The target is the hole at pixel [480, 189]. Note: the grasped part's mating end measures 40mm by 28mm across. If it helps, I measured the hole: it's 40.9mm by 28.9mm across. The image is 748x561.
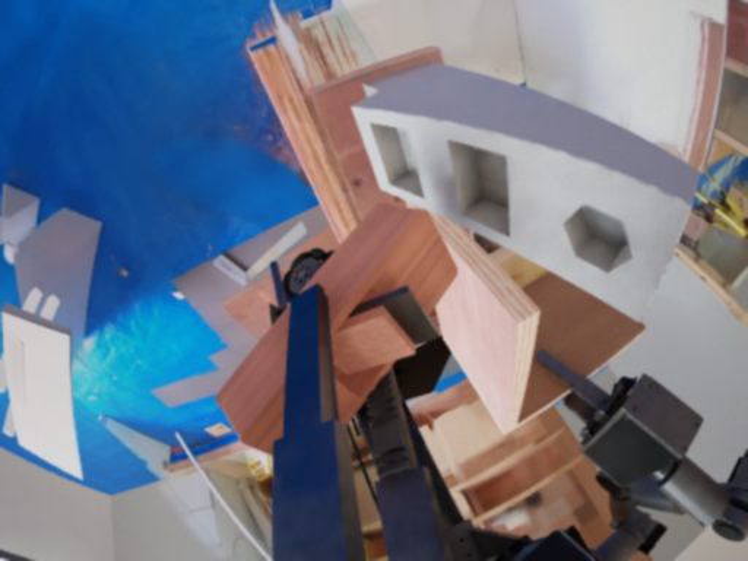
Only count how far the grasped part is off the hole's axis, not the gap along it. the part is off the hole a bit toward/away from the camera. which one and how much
away, 23 mm
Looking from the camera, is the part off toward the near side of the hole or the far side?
Far side
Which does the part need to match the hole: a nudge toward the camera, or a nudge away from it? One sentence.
It needs a nudge toward the camera.
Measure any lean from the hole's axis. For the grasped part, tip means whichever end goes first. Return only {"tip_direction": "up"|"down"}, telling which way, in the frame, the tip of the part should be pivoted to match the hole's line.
{"tip_direction": "down"}
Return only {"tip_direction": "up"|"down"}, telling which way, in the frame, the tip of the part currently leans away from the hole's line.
{"tip_direction": "up"}
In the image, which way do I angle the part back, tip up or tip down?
Tip down
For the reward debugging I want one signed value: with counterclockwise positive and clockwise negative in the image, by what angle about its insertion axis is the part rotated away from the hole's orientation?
10°
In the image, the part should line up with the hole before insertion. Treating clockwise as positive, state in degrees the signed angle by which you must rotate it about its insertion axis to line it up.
+10°
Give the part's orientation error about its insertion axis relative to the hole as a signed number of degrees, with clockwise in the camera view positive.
-10°
